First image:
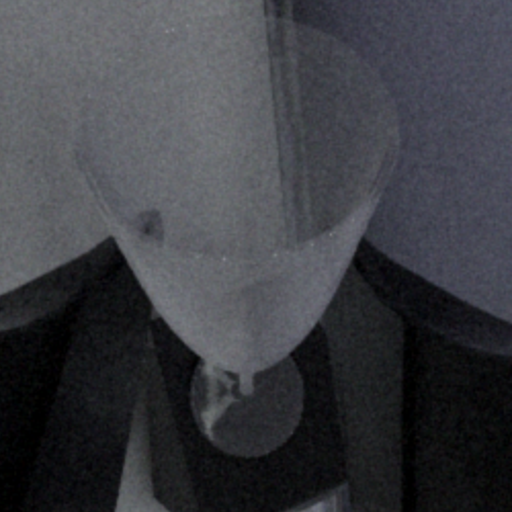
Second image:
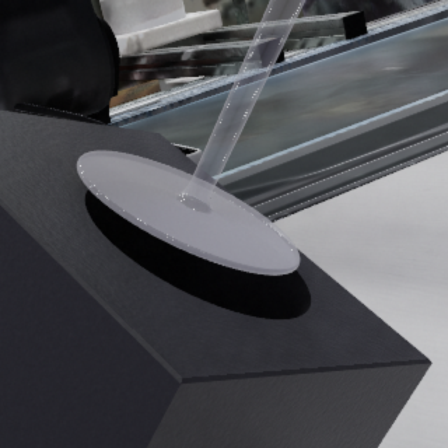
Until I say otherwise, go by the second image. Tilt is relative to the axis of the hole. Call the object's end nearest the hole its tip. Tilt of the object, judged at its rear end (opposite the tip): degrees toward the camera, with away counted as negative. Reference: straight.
-3°
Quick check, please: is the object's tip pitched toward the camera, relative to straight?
Yes
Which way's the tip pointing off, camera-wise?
Toward the camera.
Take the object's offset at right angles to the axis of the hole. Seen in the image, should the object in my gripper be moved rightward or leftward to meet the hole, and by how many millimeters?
Rightward, 5.8 mm
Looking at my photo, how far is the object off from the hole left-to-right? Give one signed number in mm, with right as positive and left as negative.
-5.8 mm
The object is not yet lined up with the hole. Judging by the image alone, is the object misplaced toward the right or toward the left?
Toward the left
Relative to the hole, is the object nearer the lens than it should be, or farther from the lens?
Farther
